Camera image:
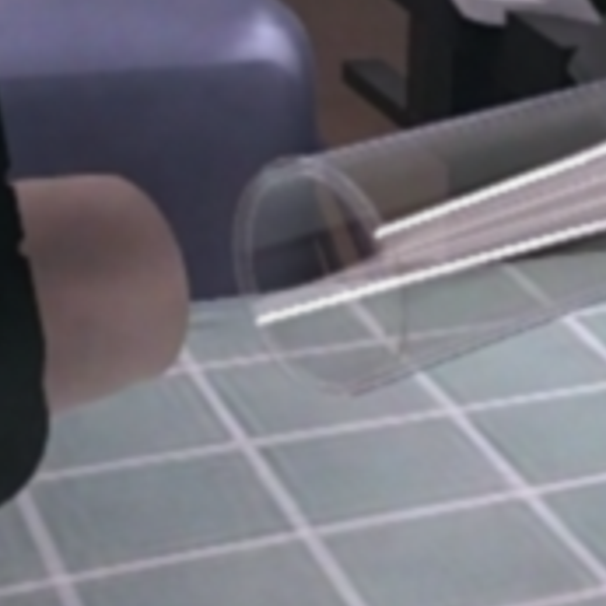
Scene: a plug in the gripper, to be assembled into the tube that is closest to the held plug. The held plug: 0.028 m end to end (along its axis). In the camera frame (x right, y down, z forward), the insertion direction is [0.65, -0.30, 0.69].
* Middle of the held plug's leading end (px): x=129, y=277
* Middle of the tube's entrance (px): x=311, y=282
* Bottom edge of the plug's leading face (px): x=158, y=379
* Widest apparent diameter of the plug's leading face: 212 px
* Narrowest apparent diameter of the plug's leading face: 117 px
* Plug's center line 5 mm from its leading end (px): x=70, y=290
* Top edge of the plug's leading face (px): x=99, y=174
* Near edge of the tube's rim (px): x=377, y=263
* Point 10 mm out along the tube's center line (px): x=208, y=315
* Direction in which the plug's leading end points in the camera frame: [0.66, -0.25, 0.71]
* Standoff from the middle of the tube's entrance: 13.0 mm
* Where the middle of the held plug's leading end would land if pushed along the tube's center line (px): x=266, y=237

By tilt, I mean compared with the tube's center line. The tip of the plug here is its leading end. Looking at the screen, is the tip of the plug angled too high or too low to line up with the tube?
Too low

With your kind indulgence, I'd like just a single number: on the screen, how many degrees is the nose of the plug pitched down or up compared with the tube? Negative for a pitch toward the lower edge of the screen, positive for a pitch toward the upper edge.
-3°

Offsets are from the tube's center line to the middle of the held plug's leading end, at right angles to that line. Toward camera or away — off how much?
3.7 mm away from the camera.
